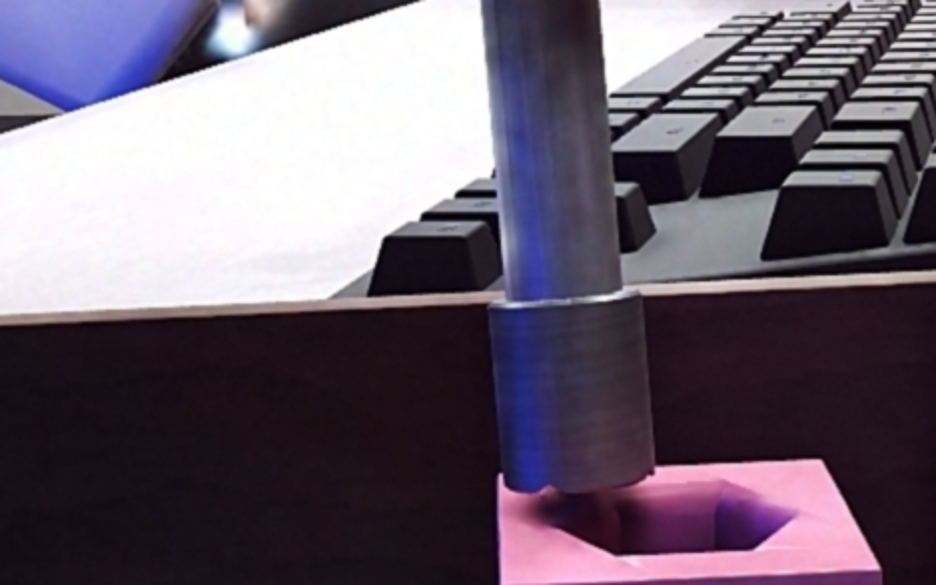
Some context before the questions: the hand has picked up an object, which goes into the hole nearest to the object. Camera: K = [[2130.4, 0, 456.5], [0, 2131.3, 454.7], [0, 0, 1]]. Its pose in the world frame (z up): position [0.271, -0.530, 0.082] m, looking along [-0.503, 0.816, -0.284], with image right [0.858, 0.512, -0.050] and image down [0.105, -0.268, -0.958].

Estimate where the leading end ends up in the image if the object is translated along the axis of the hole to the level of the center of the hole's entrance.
(580, 508)

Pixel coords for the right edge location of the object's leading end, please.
(656, 475)

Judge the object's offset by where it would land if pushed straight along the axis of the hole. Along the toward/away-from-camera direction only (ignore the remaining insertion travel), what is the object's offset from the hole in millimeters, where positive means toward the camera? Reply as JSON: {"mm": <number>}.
{"mm": -3}

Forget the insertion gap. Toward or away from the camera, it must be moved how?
Toward the camera

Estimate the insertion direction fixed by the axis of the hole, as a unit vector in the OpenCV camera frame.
[0.05, 0.96, 0.28]

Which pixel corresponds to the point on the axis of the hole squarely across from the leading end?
(672, 490)

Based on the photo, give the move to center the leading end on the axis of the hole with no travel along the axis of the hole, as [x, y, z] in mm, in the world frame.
[7.3, 0.7, 0.0]

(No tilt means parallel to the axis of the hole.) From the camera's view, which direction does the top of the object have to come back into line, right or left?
Right

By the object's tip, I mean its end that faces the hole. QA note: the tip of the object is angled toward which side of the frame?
Right

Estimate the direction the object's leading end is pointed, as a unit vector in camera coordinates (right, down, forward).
[0.09, 0.99, 0.14]

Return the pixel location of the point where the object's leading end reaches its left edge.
(504, 487)

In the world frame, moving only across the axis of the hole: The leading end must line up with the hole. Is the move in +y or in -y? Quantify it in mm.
+y, 1 mm

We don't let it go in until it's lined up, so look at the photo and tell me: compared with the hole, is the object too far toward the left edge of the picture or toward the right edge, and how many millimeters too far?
Toward the left edge, 7 mm

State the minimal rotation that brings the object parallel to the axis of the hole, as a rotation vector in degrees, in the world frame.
[6, 6, 0]

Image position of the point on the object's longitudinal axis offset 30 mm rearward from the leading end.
(546, 76)

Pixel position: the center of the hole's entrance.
(673, 516)

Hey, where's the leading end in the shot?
(579, 481)

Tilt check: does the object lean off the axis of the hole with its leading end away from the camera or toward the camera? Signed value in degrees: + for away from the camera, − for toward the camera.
-8

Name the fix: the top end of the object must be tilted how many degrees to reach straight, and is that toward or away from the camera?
8 degrees toward the camera

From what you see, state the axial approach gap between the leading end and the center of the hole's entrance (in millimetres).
2 mm

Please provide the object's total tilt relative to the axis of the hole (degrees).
9°

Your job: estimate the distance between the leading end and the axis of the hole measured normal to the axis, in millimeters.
7 mm
